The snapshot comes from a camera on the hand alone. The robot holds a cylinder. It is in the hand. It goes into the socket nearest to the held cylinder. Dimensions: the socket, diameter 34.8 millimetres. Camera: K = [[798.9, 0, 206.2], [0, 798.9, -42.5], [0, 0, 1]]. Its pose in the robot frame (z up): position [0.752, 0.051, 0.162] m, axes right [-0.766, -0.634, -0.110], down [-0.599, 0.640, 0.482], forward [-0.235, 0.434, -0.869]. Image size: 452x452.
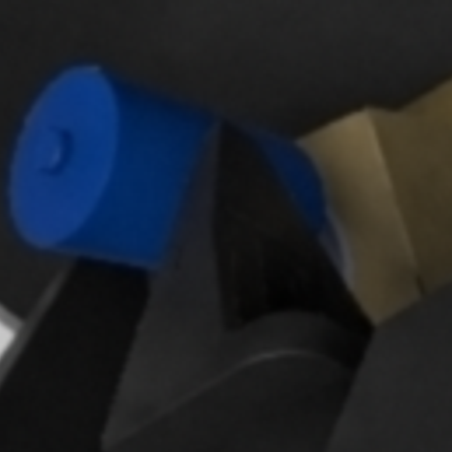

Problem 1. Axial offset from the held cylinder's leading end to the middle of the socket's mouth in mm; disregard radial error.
8 mm
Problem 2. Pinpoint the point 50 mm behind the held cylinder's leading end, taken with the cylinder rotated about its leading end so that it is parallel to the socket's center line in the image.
(95, 208)
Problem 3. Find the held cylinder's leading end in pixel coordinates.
(268, 211)
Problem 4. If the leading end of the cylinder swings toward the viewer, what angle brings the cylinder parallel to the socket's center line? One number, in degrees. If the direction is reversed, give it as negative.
-2
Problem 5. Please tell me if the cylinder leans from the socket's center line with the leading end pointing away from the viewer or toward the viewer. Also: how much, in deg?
toward, 2°
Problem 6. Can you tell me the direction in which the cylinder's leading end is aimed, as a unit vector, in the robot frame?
[-0.91, 0.05, -0.42]
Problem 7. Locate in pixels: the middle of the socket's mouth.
(282, 267)
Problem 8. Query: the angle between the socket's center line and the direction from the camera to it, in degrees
39°
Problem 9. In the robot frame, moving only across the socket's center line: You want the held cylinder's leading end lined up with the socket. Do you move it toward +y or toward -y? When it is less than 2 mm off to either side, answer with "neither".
+y
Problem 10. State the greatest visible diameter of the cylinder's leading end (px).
152 px
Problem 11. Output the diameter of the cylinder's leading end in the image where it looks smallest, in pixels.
108 px
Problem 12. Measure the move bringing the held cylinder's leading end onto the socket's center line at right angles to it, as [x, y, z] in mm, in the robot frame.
[-5.2, 8.5, 7.8]
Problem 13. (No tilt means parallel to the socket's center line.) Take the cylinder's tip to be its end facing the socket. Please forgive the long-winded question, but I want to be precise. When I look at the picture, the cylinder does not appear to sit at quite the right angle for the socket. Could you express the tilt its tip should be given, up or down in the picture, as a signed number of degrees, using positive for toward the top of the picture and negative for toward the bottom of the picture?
+10°
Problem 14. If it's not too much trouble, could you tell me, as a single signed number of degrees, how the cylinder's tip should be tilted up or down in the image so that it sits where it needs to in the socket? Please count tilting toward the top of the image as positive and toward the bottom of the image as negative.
+10°
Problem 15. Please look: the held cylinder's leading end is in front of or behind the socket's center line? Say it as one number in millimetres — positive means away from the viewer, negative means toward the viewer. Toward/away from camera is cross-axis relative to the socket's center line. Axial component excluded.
-3
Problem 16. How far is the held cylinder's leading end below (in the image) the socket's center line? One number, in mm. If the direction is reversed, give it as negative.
-12
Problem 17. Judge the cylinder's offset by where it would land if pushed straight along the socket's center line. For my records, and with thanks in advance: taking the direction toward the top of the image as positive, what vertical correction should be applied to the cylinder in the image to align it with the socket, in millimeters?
-12 mm
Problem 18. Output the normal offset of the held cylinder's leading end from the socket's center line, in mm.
13 mm
